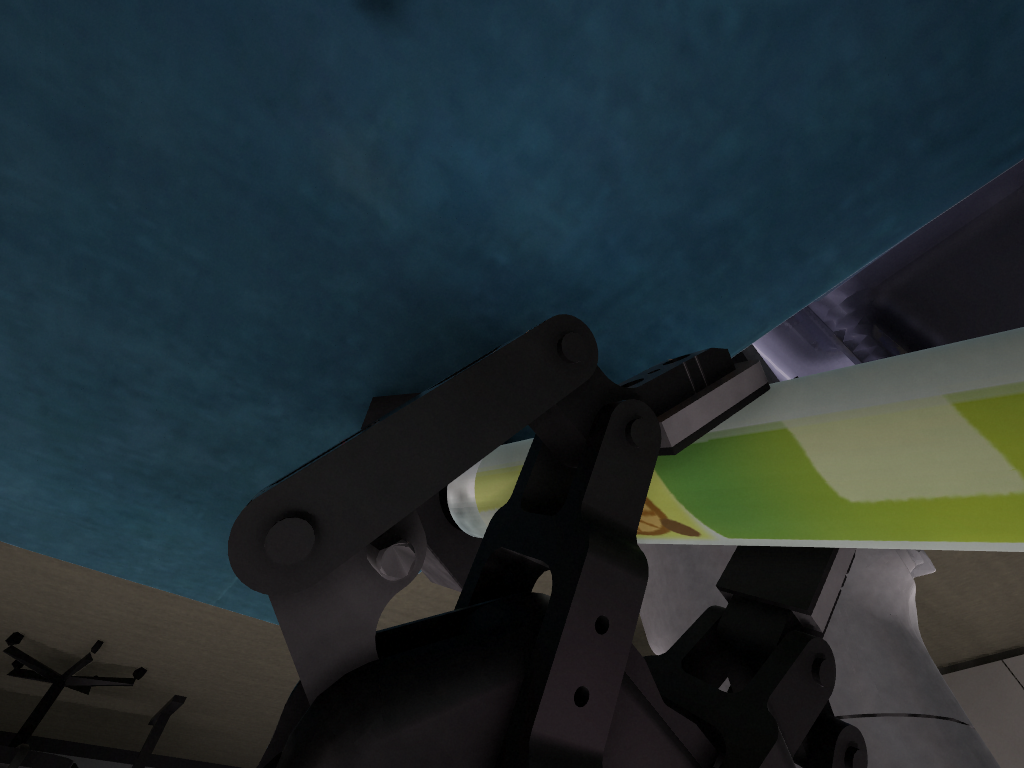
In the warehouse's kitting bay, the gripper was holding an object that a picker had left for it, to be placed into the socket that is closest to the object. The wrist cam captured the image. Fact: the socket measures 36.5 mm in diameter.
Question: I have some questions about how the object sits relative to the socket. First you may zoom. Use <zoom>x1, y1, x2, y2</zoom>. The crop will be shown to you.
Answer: <zoom>350, 278, 840, 768</zoom>
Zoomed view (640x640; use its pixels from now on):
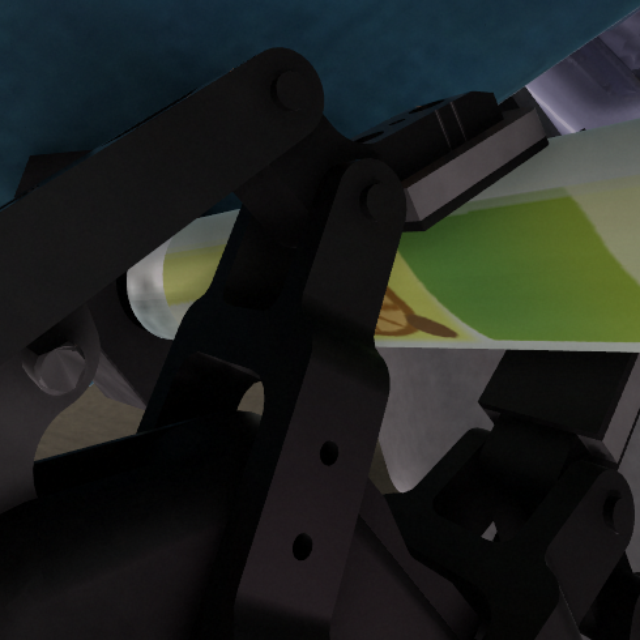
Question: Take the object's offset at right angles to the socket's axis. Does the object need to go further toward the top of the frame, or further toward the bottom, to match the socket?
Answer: Further toward the top
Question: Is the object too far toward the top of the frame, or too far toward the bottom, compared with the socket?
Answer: Too far toward the bottom
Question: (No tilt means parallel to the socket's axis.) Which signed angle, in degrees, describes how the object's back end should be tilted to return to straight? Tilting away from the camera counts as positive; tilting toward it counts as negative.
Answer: -3°
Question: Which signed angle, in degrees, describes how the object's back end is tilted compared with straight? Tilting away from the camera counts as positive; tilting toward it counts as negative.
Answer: +3°
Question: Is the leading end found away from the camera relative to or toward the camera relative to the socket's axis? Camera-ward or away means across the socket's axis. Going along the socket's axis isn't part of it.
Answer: Toward
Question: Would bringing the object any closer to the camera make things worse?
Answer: Yes
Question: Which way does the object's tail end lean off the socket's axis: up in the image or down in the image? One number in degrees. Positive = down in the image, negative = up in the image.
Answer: -3
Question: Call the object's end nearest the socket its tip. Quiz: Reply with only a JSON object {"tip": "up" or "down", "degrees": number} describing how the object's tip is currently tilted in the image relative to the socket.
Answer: {"tip": "down", "degrees": 3}
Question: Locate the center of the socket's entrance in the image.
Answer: (161, 279)
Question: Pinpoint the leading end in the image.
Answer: (169, 282)
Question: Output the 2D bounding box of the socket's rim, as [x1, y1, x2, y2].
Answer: [116, 228, 202, 332]
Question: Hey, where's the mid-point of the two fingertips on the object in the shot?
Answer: (547, 212)
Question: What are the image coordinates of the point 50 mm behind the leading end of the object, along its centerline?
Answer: (279, 270)
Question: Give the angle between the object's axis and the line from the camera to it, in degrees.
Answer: 36°
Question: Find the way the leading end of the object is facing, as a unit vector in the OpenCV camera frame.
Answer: [-0.64, 0.24, 0.73]
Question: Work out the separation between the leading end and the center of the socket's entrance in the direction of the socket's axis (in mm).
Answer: 18 mm
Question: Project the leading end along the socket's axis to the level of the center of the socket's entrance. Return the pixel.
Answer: (142, 282)
